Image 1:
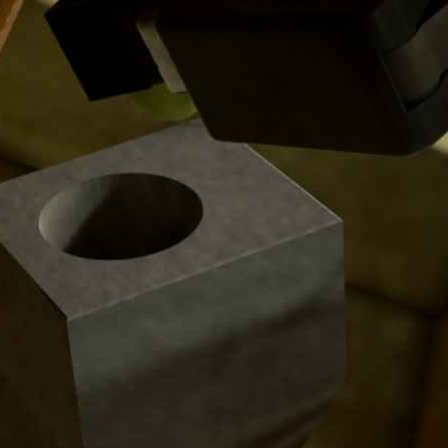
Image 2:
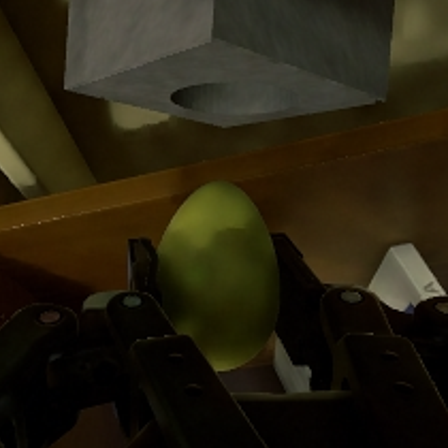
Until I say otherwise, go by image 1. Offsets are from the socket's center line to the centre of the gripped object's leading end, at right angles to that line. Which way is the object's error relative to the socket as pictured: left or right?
Right

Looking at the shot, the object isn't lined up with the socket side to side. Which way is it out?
Right

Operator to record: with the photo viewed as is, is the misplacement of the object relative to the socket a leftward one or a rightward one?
Rightward

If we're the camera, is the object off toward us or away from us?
toward us

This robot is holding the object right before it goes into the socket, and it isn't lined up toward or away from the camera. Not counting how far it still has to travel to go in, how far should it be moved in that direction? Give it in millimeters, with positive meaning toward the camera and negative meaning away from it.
-3 mm
